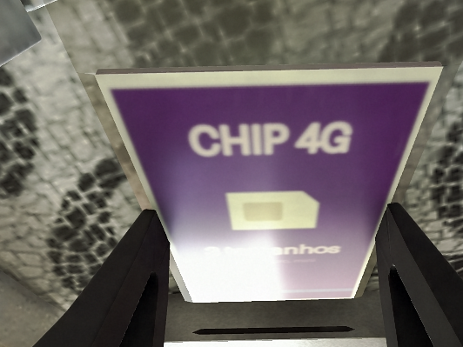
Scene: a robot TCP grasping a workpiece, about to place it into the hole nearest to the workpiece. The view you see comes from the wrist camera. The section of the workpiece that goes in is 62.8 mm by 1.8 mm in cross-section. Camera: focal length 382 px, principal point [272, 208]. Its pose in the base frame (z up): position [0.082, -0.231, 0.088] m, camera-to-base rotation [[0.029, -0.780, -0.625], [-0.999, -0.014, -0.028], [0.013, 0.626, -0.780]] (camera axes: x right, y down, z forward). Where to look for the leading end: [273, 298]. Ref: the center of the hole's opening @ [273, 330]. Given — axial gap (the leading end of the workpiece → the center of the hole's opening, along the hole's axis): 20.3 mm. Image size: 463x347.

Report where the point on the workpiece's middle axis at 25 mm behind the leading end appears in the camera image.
[272, 263]
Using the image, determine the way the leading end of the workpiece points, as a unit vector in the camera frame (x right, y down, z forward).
[0.01, 0.60, 0.80]
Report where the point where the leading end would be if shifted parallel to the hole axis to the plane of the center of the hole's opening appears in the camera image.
[274, 331]
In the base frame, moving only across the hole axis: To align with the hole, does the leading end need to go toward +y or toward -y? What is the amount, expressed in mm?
0 mm
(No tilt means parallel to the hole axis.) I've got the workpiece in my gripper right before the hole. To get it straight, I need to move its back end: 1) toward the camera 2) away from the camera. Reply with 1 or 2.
2
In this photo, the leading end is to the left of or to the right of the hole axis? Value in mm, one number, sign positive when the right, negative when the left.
0
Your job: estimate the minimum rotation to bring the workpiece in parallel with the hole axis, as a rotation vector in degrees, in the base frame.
[-1, 14, 0]
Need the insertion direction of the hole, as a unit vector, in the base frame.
[-1.00, -0.05, 0.00]
